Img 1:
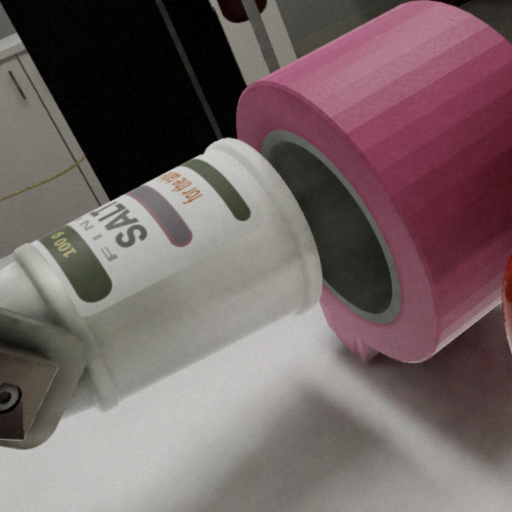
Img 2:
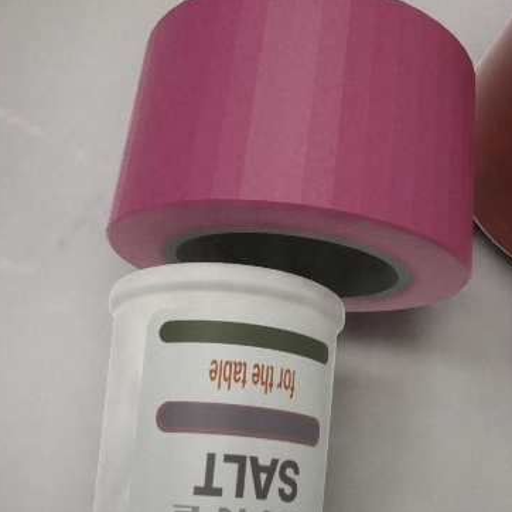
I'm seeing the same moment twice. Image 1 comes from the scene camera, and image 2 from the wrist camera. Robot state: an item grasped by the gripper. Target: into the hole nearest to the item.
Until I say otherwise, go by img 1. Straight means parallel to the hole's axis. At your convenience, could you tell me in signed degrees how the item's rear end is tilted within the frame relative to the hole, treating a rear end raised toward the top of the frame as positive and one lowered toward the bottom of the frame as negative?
+3.1°
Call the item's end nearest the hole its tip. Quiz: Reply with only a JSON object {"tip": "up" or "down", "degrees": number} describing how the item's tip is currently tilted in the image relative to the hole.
{"tip": "down", "degrees": 3.1}
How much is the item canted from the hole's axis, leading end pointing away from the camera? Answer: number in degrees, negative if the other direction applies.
4.2
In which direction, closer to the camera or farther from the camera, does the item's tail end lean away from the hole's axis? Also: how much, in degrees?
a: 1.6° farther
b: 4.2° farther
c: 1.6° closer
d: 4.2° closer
d
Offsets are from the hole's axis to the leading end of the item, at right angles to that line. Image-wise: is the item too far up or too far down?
Too far up
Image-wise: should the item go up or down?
Down
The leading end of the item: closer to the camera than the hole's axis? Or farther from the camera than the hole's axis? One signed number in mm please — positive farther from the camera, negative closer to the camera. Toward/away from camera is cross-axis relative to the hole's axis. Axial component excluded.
7.7
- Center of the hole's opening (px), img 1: (326, 229)
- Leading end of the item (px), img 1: (267, 224)
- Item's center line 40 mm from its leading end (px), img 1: (110, 308)
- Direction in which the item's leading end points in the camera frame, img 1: [0.79, -0.45, 0.42]
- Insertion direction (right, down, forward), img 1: [0.79, -0.51, 0.35]
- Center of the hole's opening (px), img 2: (286, 269)
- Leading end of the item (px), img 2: (229, 300)
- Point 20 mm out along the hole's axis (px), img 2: (274, 368)
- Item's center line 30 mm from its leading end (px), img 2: (212, 465)
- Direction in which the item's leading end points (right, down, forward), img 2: [0.07, -0.91, 0.42]
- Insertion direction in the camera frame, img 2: [0.12, -0.93, 0.34]
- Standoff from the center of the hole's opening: 8.8 mm
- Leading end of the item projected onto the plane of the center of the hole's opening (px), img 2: (235, 257)
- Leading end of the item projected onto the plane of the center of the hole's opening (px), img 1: (297, 205)
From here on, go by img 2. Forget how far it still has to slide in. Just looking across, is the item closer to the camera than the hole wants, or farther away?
closer
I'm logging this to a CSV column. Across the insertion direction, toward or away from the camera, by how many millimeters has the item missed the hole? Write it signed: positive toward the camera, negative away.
4.6
